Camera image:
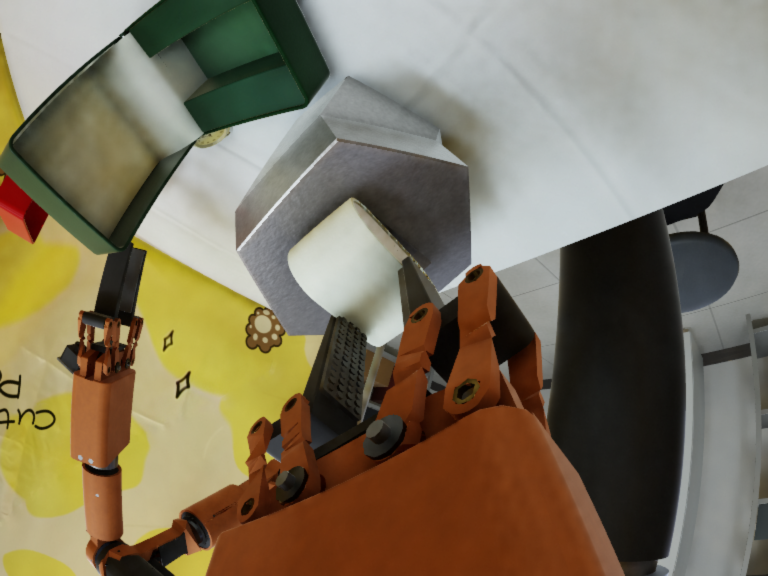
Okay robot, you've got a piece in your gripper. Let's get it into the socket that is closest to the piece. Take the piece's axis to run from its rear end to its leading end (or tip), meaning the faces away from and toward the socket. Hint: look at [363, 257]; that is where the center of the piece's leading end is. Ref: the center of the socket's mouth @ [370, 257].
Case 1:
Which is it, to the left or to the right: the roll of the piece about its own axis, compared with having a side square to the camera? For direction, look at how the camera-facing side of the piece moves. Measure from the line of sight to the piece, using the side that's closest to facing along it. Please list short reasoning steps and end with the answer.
Across its leading end, its midline runs from [335, 279] to [392, 234]
Square to the camera, that would run from [327, 267] to [398, 246]
So it's rolled about 26° to the left
=> Left
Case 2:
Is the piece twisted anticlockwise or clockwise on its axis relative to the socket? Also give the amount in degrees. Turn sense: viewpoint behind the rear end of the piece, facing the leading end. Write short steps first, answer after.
Across its leading end, its midline runs from [335, 279] to [392, 234]
Matched to the socket, that would run from [337, 281] to [390, 232]
So it's rolled about 5° clockwise
=> Clockwise, 5°
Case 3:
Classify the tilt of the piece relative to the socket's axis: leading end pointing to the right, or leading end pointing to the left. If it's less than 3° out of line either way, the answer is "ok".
Right
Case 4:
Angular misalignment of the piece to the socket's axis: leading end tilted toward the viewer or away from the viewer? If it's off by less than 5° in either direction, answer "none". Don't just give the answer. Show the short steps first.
If it were straight, the piece would be seen about 42° from end-on
It's seen about 32° from end-on
Its rear end leans 42 - 32 = 10° toward the viewer, so its leading end points away from the viewer
=> Away
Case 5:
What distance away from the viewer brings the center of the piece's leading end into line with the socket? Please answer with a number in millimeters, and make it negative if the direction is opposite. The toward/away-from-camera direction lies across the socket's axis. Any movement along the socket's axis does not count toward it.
7.8
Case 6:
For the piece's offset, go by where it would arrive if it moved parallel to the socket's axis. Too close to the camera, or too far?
Too close.
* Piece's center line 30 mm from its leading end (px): [372, 288]
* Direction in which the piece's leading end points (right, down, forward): [-0.20, -0.58, 0.79]
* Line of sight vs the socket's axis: 42°
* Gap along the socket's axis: 5.3 mm
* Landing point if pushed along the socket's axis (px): [360, 251]
